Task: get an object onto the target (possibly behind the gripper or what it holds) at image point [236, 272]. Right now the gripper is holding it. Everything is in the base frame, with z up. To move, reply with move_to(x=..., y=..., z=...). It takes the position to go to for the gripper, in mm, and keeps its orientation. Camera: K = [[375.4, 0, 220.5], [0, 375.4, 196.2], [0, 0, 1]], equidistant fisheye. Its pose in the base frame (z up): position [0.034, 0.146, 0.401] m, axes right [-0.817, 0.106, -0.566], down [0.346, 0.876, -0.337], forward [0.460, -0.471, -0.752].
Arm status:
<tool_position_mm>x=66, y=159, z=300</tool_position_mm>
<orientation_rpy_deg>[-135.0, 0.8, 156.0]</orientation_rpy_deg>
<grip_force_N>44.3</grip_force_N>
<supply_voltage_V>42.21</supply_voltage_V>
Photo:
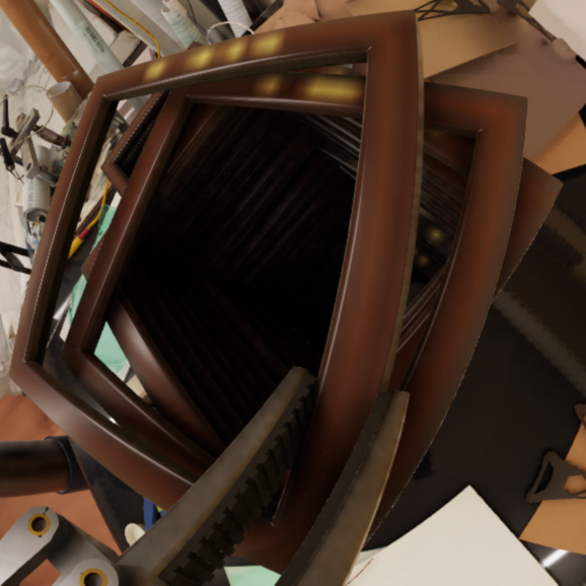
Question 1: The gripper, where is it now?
x=66, y=159, z=300
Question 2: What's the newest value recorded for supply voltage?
42.21 V
